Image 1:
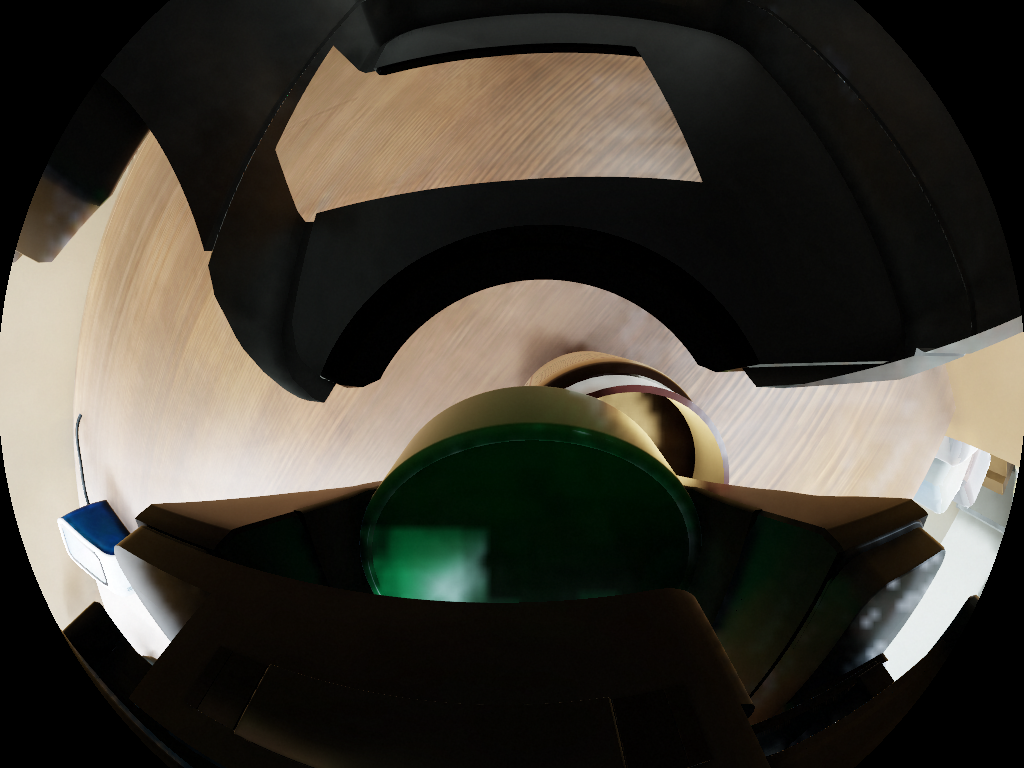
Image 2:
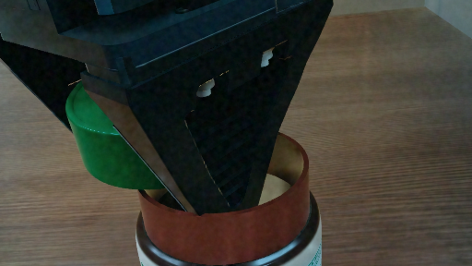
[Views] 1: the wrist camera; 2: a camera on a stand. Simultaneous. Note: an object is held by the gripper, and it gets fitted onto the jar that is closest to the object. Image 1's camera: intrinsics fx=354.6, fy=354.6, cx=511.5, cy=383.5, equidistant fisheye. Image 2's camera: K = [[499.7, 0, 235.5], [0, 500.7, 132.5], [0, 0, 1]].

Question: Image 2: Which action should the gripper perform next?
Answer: Tilt the object's tail end 4° right and 4° to the far side, pivoting on its leading end. Move the object 1.5 cm right and 1.8 cm to the near side. Then guide it straight on.
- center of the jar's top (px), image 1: [625, 502]
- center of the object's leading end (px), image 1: [530, 525]
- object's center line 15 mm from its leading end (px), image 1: [530, 569]
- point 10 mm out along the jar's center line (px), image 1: [634, 522]
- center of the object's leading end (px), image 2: [173, 131]
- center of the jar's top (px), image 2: [221, 163]
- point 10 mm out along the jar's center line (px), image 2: [219, 138]
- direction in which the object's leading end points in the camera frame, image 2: [0.14, 0.84, 0.53]
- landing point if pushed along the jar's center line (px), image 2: [176, 145]
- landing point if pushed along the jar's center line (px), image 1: [531, 513]
